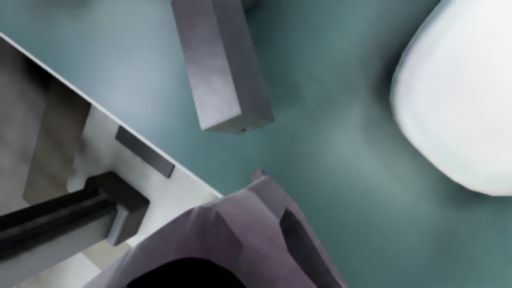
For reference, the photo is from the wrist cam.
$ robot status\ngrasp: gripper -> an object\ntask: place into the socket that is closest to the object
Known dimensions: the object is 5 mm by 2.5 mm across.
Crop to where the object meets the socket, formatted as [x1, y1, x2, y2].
[200, 110, 300, 210]
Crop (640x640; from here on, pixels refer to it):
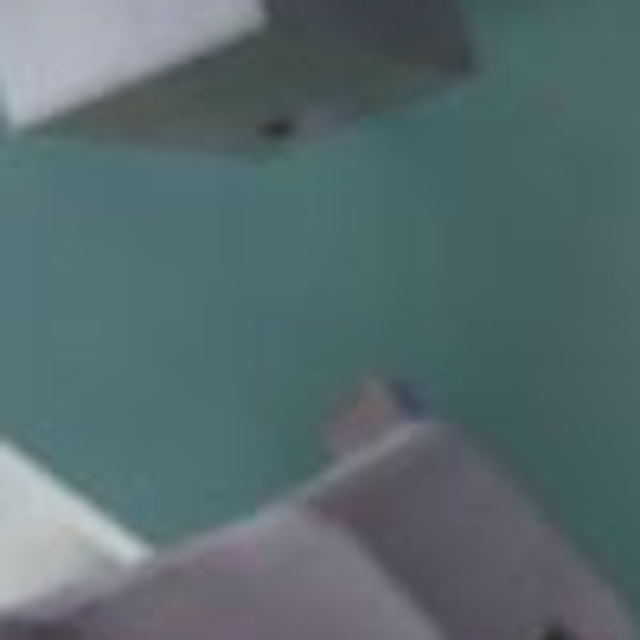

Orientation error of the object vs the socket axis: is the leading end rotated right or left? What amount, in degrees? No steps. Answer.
18 degrees left

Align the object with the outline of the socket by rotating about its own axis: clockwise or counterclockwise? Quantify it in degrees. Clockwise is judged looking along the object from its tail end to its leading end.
Can't tell exactly from this view: probably between 8 degrees clockwise and 23 degrees counterclockwise. A closer look or another angle would help.

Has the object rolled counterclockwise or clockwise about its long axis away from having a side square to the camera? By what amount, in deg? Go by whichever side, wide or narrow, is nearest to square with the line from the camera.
Hard to tell from this view: somewhere between 4 degrees counterclockwise and 35 degrees counterclockwise. I'd look again from closer, or from another side.

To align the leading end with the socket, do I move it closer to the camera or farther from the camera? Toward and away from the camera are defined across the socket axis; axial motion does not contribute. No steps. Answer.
closer

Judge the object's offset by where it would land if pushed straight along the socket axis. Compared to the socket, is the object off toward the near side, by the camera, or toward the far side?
Toward the far side, 3 mm.
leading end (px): (354, 396)
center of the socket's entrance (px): (314, 116)
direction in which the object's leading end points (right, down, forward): [-0.53, -0.80, 0.27]
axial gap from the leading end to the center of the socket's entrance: 14 mm
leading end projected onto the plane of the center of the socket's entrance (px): (285, 137)
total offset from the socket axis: 3 mm
